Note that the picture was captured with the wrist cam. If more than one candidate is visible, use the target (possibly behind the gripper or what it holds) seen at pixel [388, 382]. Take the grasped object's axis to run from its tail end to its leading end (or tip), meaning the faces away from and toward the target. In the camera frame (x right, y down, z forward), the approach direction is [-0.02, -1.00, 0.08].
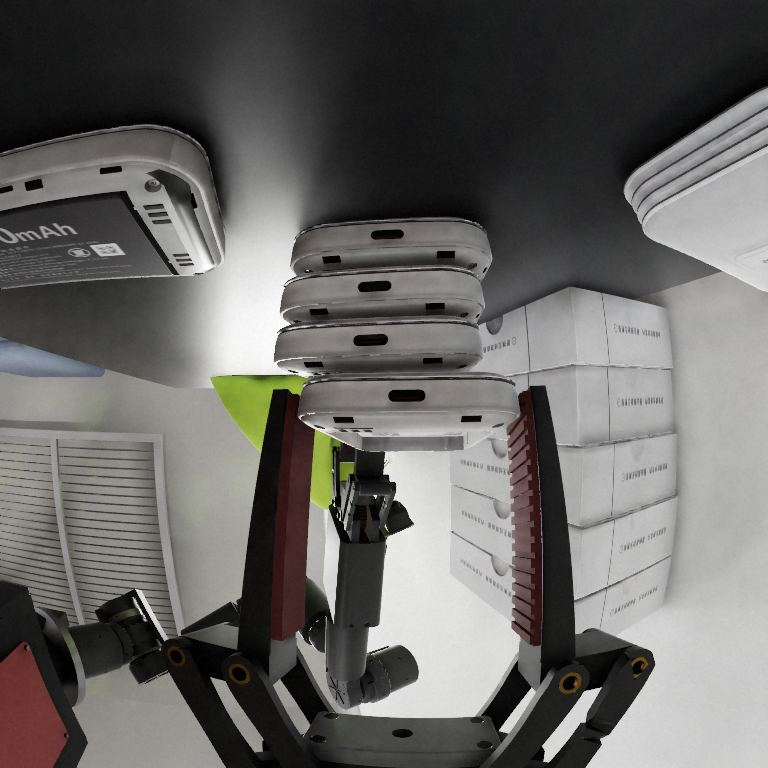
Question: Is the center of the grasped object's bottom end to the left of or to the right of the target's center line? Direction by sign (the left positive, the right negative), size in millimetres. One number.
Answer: -8.5
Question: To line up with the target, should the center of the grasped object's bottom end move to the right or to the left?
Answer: left
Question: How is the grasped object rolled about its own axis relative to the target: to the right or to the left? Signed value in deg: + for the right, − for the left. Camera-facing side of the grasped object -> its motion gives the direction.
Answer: 0
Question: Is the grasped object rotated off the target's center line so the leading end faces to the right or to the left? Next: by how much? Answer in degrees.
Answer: 1 degree right
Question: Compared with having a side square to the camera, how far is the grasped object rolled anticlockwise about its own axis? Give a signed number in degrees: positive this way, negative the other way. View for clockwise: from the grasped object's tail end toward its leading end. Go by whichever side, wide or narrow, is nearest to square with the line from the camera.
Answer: +1
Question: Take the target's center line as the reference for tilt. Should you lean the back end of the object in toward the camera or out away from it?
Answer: away
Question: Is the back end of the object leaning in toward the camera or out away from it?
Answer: toward
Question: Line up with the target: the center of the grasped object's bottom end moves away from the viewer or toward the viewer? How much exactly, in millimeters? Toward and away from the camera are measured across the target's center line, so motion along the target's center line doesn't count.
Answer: Can't tell exactly from this view: somewhere between 11.0 mm toward and 9.0 mm away. I'd look again from closer, or from another side.
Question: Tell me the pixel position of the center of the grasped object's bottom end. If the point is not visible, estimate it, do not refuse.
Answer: (411, 405)
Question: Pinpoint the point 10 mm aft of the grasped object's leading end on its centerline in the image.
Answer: (411, 431)
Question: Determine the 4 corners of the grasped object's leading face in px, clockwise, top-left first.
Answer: (294, 370), (520, 366), (469, 423), (356, 424)
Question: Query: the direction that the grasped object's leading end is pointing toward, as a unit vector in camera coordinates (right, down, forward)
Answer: [0.01, -0.97, 0.24]
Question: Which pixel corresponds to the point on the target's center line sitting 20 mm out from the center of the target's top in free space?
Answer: (389, 432)
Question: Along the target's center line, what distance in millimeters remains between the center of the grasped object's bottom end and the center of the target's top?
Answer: 9.7 mm
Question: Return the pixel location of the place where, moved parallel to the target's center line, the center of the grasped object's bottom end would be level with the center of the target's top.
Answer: (410, 381)
